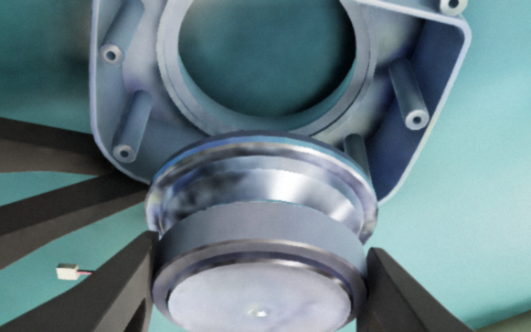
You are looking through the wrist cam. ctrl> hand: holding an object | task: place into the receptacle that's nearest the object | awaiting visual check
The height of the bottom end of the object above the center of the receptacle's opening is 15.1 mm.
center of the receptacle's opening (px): (265, 107)
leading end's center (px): (261, 209)
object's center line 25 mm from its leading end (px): (259, 306)
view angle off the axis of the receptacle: 31°
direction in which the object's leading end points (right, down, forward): [0.00, -0.81, 0.59]
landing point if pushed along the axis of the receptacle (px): (262, 170)
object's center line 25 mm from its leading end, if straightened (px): (259, 291)
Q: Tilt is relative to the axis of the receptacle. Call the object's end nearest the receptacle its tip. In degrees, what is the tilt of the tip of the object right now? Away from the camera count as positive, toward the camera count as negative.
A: -12°
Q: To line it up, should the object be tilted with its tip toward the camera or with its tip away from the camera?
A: Tilt it 12° with its tip away from the camera.
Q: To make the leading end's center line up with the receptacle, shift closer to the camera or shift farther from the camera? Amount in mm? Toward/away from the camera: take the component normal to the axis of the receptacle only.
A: closer, 18.1 mm
